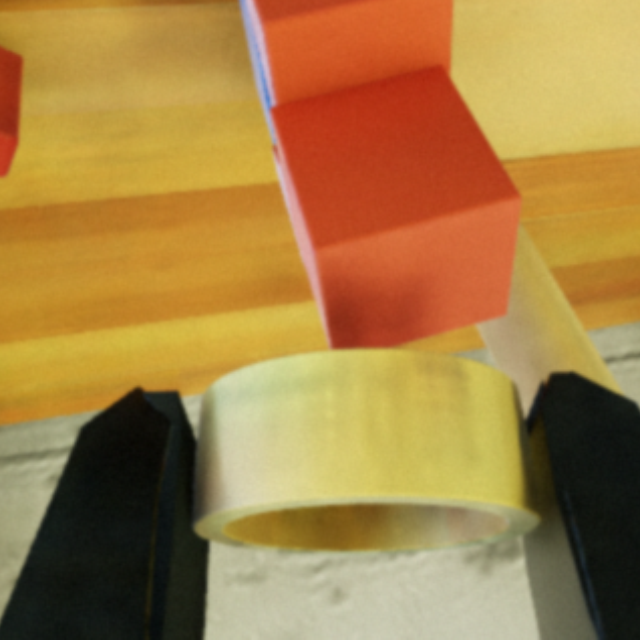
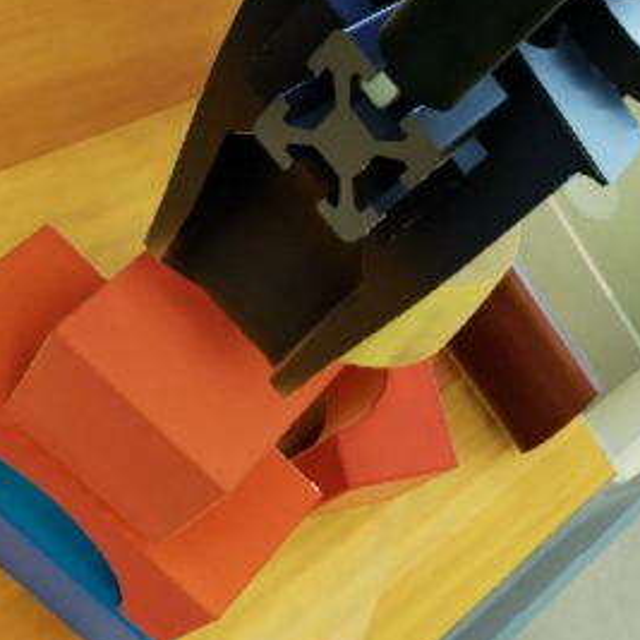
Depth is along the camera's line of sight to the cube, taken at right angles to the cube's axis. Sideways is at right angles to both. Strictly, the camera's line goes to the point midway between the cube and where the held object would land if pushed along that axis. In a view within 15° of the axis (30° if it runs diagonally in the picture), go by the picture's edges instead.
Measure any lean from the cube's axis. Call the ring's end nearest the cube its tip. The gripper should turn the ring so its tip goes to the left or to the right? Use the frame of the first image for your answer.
So the tip goes to the left.

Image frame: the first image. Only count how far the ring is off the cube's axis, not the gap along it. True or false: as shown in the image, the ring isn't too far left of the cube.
False

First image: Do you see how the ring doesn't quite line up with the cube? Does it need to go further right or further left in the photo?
It needs to go further right.

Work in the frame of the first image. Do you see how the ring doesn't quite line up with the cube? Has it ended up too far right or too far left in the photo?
It's ended up too far left.

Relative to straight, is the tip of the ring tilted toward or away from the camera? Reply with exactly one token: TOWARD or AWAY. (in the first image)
TOWARD

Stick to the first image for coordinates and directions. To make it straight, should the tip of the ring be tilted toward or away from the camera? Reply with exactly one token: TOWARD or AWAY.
AWAY

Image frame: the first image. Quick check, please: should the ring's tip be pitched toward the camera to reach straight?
No
